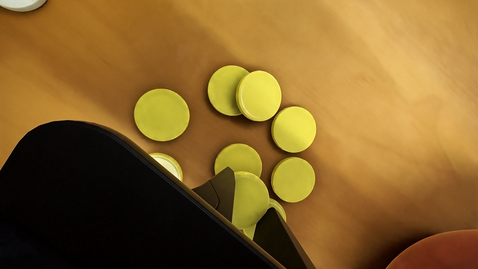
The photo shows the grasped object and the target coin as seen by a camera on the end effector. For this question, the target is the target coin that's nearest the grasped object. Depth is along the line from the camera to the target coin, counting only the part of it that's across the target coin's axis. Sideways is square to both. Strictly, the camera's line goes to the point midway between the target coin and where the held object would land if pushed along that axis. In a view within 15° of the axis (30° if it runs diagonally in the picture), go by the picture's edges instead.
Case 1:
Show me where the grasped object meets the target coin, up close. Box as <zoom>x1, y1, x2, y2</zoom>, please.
<zoom>120, 99, 290, 269</zoom>
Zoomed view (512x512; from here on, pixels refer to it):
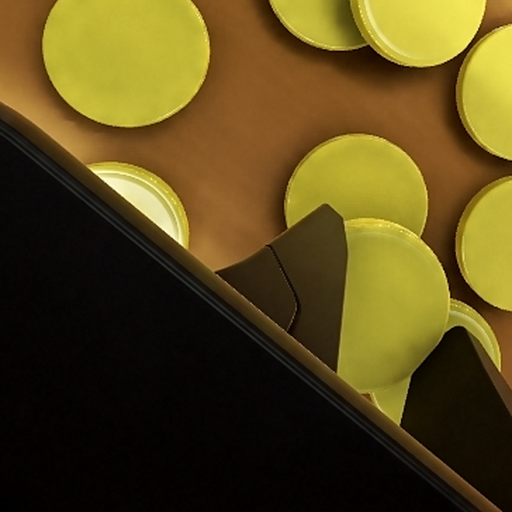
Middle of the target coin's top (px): x=358, y=208
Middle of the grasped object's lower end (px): x=362, y=300
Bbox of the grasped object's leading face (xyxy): [277, 217, 443, 382]
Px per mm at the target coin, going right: 5.1
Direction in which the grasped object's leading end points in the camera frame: [-0.18, -0.06, 0.98]
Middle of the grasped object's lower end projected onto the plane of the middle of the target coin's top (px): x=347, y=267

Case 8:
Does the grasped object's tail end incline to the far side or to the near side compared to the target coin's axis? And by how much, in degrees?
0°

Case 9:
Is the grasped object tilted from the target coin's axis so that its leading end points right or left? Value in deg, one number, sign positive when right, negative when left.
0

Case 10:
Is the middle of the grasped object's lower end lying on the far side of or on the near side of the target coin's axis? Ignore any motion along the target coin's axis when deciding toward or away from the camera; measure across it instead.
Far side

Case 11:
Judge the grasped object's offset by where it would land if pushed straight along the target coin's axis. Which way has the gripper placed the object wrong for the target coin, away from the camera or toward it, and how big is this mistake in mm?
Away from the camera, 9.2 mm.
